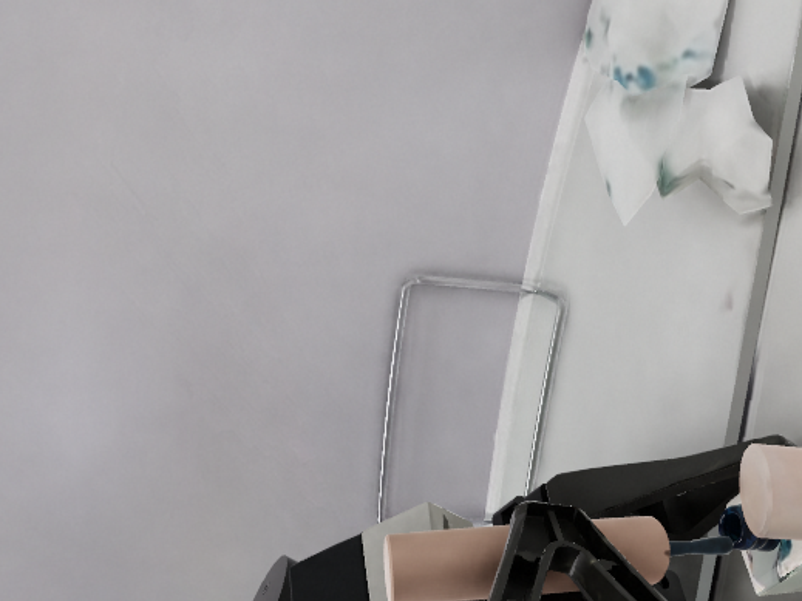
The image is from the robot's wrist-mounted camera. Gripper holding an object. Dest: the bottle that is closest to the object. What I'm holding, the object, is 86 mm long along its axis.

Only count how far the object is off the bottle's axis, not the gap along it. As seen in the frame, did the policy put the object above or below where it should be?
Below
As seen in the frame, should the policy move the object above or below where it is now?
Above
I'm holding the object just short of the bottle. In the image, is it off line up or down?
down
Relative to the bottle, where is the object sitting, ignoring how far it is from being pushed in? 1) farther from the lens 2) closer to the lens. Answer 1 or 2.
2
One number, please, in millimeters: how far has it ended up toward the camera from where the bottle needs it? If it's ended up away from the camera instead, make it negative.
+5.9 mm
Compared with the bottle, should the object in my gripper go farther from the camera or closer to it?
It should go farther from the camera.
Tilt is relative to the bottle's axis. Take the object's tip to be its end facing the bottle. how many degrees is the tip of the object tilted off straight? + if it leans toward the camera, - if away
-3.5°
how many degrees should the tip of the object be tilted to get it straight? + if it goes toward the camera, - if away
+3.5°
